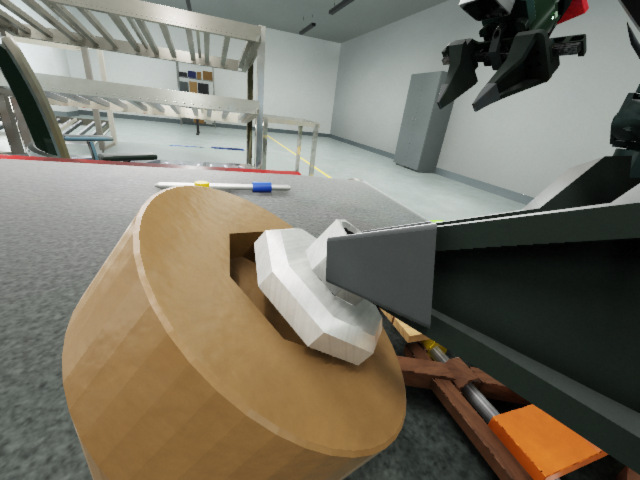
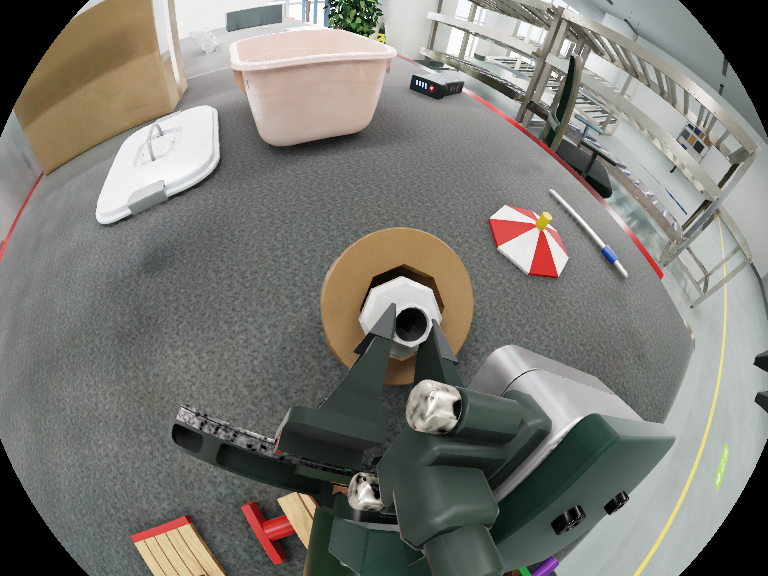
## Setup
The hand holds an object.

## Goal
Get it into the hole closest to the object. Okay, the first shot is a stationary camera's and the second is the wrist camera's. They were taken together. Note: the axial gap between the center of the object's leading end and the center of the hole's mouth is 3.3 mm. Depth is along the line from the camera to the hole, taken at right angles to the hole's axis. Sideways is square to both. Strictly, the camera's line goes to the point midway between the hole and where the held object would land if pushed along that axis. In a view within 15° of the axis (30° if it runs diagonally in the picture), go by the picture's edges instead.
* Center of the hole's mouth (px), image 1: (296, 285)
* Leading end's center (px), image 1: (314, 294)
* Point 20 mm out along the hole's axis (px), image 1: (336, 243)
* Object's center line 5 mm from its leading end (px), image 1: (324, 284)
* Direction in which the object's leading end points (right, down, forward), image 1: [-0.67, 0.68, 0.28]
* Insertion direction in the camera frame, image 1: [-0.65, 0.71, 0.27]
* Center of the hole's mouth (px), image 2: (404, 308)
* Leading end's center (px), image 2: (399, 318)
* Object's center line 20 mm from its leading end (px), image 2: (410, 324)
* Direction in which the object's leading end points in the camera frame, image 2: [-0.22, -0.07, 0.97]
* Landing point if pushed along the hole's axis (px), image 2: (398, 317)
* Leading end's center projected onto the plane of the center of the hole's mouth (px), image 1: (307, 300)
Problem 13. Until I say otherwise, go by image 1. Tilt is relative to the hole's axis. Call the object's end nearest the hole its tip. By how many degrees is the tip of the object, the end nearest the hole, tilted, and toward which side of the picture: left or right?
1.8° to the left
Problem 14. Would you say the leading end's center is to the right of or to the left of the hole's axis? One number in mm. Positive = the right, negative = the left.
+6.0
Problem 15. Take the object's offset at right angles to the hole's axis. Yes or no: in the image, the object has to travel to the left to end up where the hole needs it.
Yes
